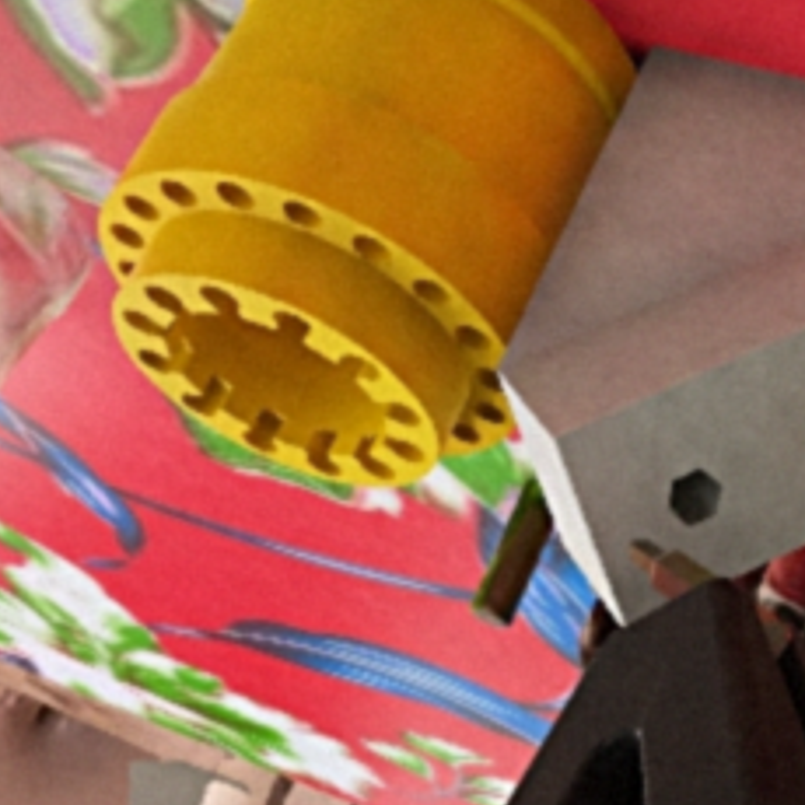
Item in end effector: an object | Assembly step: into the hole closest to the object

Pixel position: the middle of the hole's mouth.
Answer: (694, 497)
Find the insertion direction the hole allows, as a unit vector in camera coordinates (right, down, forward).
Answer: [-0.28, -0.30, 0.91]
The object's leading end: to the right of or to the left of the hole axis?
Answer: left
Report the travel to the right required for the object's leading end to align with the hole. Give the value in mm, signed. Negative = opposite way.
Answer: 7.6
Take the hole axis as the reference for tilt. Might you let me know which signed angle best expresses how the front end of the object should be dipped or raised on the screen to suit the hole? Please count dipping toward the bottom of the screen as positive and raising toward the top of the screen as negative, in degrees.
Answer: -4.4°
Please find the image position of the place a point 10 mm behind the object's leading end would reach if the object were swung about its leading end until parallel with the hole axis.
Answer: (667, 588)
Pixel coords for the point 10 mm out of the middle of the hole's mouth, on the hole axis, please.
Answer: (731, 535)
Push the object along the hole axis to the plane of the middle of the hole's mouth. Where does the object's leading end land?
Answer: (617, 526)
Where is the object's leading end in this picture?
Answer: (632, 545)
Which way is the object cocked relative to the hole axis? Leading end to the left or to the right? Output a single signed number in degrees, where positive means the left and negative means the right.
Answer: 6.2
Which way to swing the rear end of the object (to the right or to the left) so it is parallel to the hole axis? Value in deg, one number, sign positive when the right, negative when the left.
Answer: -6.2
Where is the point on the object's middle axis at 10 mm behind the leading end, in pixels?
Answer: (678, 578)
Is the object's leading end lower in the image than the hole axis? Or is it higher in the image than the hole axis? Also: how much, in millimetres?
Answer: lower, 2.1 mm
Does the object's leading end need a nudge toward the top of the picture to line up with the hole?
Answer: yes
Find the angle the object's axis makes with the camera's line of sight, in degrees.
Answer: 28.9 degrees
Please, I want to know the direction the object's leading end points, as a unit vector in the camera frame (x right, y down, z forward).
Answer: [-0.39, -0.21, 0.90]
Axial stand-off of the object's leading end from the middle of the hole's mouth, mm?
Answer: 4.7 mm
